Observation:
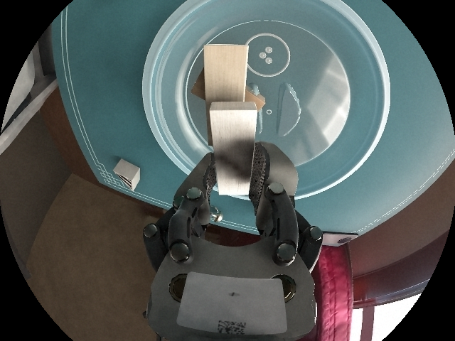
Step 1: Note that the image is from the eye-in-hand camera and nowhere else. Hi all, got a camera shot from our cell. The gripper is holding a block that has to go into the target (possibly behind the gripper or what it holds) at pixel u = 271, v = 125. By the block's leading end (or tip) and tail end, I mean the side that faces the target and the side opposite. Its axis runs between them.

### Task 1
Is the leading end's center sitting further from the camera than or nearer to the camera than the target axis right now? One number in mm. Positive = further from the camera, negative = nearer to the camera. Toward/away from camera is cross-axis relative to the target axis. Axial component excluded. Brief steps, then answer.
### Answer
Leading end at [233, 151], target at [271, 125]
Gap along the axis ≈ 9.7 mm
Pushed straight in, it lands at [234, 144]
Its miss has a component of 21.1 px further from the camera
Scale that way ≈ 0.97 px/mm
Offset = 21.1 / 0.97 = 21.8 mm
Final answer: +21.8

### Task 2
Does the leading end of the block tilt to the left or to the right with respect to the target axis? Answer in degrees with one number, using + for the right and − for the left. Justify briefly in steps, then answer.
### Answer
Leading end at [233, 151]
10 mm back along its center line: [233, 159]
If it were straight, that would be at [232, 159]
The difference has a component of 1.6 px to the right
At about 1.23 px/mm, that's 1.6 / 1.23 = 1.3 mm
Its tail end leans asin(1.3 / 10) = 7° that way, so its leading end points to the left
Final answer: -7

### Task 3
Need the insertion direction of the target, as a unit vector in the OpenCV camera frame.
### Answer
[0.16, -0.73, 0.67]

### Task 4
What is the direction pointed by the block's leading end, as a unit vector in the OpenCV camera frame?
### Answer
[0.03, -0.73, 0.68]

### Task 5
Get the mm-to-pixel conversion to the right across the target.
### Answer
1.2

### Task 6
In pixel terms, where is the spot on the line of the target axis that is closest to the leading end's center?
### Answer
[272, 132]
